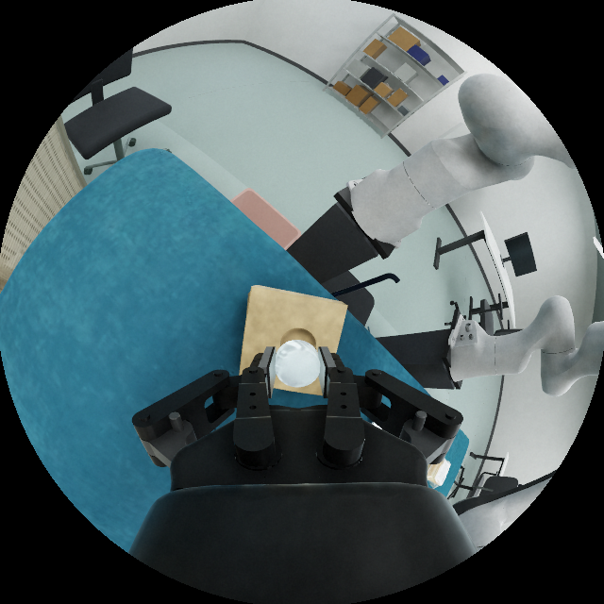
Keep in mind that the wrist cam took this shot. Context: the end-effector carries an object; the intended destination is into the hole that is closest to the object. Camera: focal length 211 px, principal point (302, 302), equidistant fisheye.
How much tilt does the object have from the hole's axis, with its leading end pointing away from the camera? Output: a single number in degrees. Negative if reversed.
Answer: 0
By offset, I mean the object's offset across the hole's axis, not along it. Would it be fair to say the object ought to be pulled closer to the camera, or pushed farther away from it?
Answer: pushed
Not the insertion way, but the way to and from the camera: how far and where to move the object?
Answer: 10 mm farther from the camera
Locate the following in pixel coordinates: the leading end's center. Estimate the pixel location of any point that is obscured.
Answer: (297, 359)
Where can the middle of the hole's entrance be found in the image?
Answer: (298, 345)
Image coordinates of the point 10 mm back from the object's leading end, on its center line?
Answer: (297, 365)
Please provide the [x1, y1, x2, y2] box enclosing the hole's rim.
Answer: [280, 328, 316, 361]
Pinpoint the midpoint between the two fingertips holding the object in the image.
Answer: (297, 362)
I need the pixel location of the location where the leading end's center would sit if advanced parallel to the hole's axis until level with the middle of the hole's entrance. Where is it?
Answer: (297, 335)
